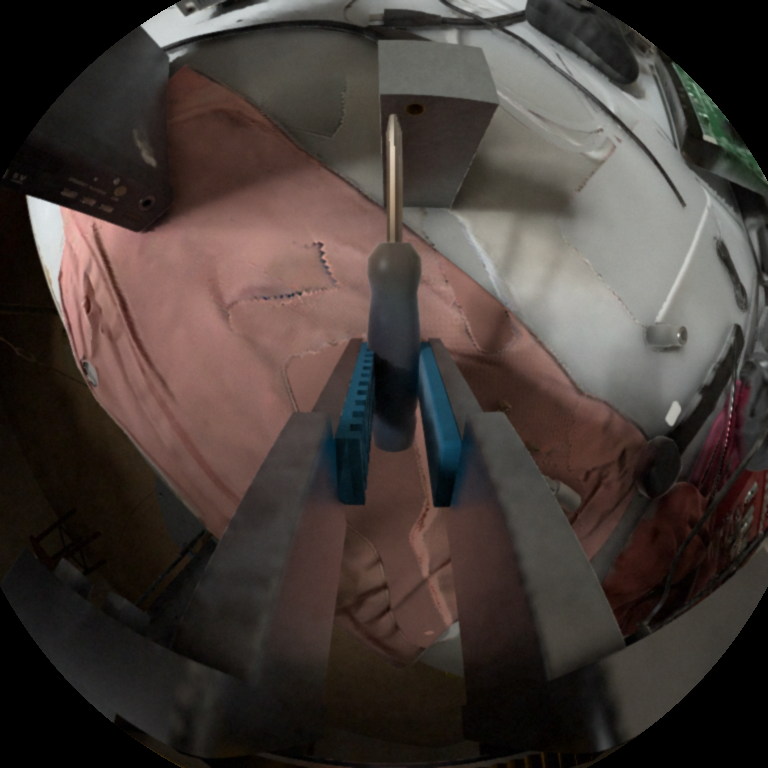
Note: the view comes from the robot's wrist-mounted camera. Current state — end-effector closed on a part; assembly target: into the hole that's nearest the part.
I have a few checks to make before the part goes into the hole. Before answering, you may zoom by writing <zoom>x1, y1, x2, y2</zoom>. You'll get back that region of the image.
<zoom>330, 90, 450, 210</zoom>
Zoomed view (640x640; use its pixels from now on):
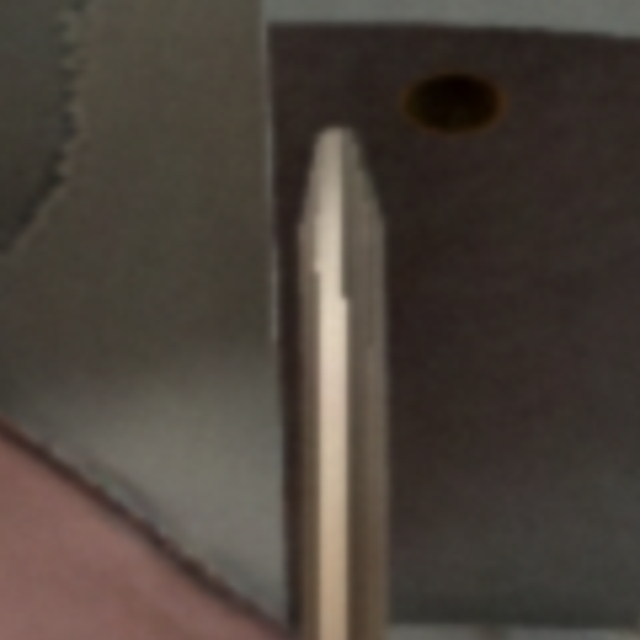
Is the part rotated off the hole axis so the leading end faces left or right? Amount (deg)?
2 deg right
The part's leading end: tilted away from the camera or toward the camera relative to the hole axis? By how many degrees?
20 deg toward
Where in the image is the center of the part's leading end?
[339, 128]
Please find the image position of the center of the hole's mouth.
[453, 104]
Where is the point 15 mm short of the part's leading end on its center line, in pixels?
[343, 396]
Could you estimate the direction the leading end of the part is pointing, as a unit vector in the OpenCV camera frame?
[-0.01, -0.88, -0.47]
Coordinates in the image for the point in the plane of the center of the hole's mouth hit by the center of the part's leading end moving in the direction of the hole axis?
[338, 104]
